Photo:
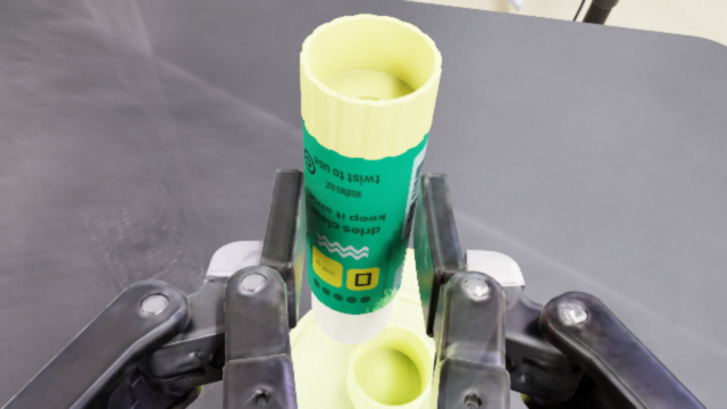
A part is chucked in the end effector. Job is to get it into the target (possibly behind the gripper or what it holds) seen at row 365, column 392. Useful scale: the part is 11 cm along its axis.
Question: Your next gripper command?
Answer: Swing the part's tail end 10.3° towards the camera, pivoting on its leading end. Shift the part 17.6 mm right and 12.1 mm towards the camera. Then guide it straight in.
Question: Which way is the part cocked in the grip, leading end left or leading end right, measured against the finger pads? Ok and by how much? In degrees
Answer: Left, 0.7°
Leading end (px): [351, 311]
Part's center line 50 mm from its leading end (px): [358, 224]
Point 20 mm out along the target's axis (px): [398, 349]
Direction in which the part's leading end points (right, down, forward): [-0.05, 0.62, 0.78]
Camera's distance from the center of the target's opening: 23.2 cm
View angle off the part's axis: 29.2°
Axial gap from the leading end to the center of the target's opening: 11.2 mm
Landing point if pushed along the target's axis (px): [350, 322]
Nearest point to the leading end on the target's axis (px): [395, 356]
